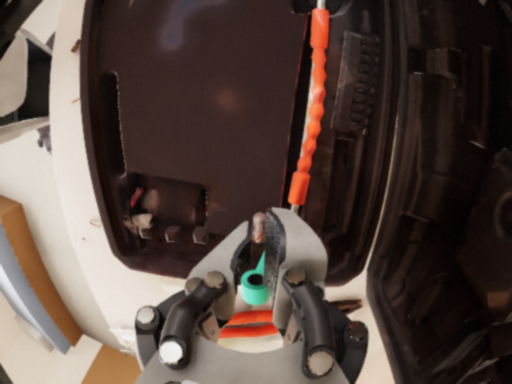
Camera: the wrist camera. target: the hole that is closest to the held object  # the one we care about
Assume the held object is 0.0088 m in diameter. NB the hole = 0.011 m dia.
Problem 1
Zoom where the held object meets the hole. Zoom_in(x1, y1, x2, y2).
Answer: zoom_in(220, 180, 340, 300)
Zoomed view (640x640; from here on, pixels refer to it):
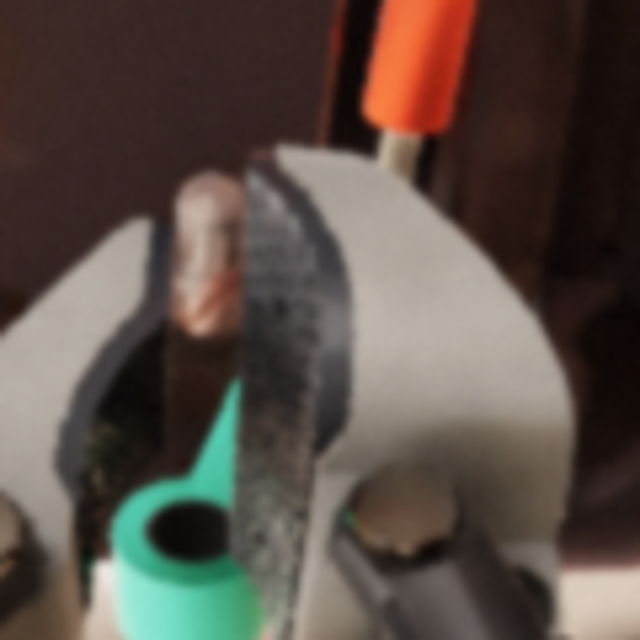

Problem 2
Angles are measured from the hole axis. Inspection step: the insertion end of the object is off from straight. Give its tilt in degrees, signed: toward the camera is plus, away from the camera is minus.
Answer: -20°

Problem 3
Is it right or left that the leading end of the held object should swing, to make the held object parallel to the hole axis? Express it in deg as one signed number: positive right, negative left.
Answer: 0

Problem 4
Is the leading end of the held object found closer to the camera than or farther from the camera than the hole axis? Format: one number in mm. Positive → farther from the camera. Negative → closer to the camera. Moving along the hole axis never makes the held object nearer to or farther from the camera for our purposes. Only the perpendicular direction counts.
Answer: 1.6
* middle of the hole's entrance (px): (192, 530)
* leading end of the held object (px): (210, 311)
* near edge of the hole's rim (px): (191, 560)
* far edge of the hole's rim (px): (192, 501)
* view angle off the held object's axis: 37°
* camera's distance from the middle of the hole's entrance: 15.8 cm
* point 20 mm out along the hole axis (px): (192, 412)
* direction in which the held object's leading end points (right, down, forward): [0.00, 0.75, 0.66]
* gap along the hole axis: 33.6 mm
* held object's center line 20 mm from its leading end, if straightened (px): (212, 156)
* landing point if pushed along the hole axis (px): (207, 521)
